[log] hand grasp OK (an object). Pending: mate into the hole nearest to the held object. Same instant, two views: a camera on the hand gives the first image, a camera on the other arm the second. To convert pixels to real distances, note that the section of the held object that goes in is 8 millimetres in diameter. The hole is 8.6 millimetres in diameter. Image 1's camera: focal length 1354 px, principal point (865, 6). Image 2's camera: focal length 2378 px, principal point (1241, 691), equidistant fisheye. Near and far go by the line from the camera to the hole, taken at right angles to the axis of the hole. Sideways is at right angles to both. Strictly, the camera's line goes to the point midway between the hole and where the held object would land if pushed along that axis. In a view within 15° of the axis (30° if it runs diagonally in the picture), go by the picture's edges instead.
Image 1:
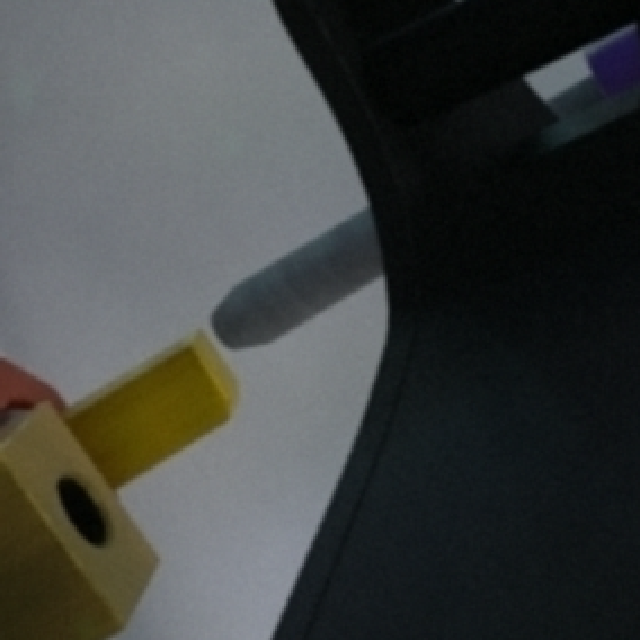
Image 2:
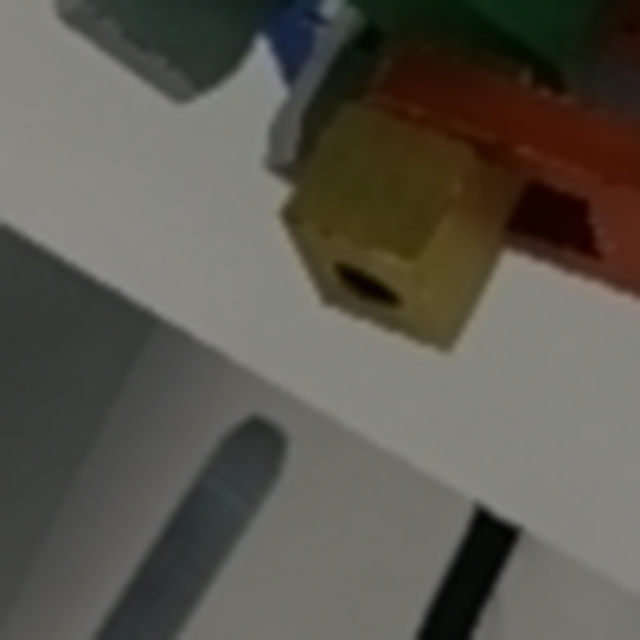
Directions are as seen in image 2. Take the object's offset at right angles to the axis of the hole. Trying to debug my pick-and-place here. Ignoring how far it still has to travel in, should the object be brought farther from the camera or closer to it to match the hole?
Farther
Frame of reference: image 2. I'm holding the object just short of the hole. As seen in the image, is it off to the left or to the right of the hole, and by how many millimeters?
To the left, 2.2 mm
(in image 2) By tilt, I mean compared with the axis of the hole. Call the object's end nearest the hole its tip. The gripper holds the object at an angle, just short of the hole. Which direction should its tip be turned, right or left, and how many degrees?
Left, 7 degrees
